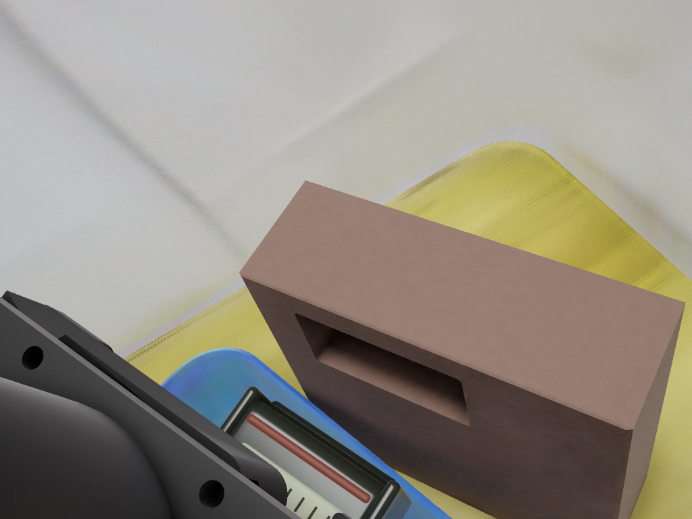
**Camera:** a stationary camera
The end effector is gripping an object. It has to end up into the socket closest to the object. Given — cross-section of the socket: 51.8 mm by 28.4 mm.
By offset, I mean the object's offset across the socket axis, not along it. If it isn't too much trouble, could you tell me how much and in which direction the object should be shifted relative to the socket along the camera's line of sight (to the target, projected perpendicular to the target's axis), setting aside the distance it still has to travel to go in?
1.9 mm toward the camera

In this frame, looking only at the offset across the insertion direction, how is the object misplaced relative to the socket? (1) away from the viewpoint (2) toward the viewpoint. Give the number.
1

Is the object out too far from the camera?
Yes

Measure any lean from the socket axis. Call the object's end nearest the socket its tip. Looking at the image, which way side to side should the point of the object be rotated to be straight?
Left

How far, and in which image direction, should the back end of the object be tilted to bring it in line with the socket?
3° to the right

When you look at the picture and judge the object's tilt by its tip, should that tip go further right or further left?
The tip should go further left.

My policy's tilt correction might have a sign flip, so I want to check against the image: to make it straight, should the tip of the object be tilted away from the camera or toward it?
The tip should be tilted away from the camera.

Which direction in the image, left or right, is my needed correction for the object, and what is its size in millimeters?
Right, 1.4 mm
